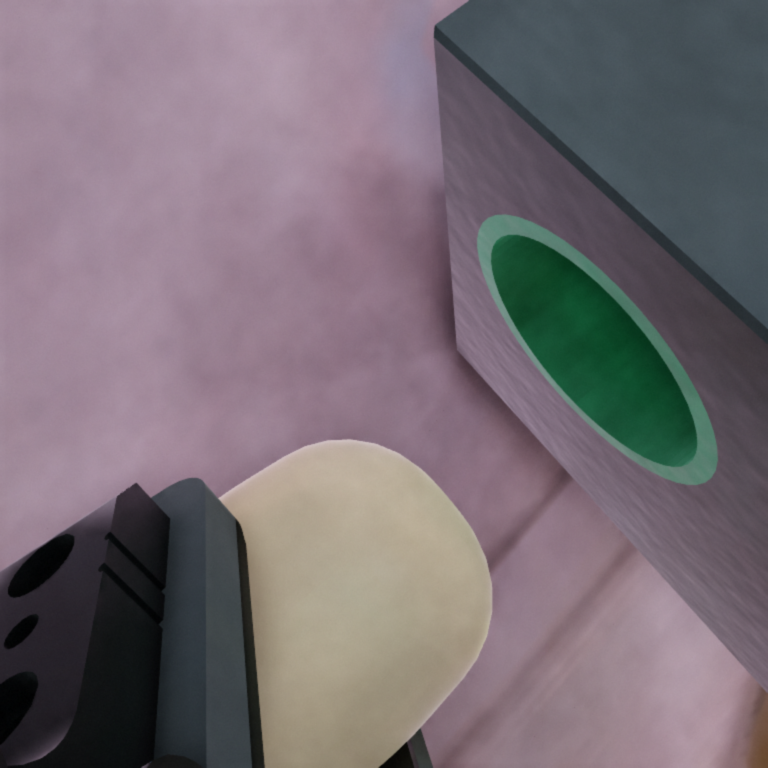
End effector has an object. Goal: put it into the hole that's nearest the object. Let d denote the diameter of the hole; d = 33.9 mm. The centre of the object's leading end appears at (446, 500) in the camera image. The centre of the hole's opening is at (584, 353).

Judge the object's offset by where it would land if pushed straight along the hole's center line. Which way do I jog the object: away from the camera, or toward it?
toward
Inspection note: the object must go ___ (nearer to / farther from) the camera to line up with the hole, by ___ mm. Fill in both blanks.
Nearer to, 2 mm
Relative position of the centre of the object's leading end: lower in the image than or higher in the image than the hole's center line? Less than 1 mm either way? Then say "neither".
lower
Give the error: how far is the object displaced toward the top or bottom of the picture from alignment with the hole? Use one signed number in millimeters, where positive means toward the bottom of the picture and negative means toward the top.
+3 mm
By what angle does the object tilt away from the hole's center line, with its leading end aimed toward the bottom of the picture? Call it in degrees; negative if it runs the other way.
-1.1
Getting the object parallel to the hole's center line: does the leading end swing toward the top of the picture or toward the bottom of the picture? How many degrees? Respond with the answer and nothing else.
1.1° down
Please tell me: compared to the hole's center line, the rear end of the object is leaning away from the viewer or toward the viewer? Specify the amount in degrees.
1.1° toward
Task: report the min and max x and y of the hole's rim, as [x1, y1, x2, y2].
[491, 234, 696, 466]
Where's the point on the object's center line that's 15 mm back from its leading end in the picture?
(346, 585)
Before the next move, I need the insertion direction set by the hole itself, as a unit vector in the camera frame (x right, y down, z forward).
[0.78, -0.61, 0.11]
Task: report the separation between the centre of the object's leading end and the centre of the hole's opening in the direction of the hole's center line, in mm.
24
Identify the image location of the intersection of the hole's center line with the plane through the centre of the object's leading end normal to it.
(430, 478)
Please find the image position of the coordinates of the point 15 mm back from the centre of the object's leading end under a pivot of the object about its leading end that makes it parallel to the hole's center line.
(345, 583)
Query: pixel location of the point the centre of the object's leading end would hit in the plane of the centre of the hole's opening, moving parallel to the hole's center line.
(599, 377)
